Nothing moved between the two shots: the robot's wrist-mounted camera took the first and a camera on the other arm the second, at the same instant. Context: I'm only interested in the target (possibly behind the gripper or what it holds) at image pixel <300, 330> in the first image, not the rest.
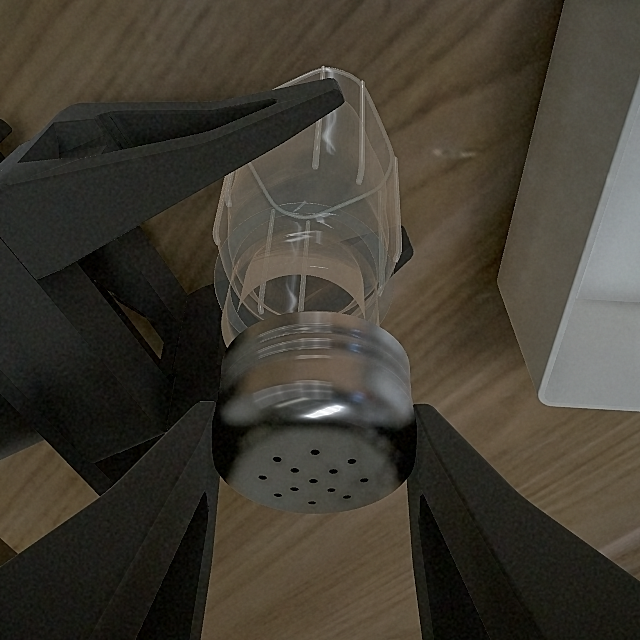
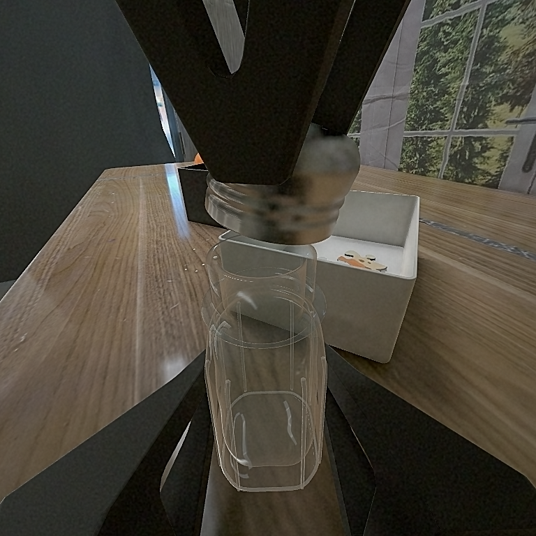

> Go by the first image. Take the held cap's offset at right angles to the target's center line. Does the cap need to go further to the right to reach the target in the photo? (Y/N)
N
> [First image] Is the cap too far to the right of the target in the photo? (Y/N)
Y
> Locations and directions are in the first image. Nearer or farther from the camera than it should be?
farther
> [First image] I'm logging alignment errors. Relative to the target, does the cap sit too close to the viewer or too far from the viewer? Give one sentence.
It sits too far from the viewer.
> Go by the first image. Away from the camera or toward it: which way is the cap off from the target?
away
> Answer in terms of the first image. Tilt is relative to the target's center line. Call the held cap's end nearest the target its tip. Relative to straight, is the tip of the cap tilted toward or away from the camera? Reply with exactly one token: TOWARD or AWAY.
TOWARD
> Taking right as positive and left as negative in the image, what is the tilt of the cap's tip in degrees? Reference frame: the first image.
-2°
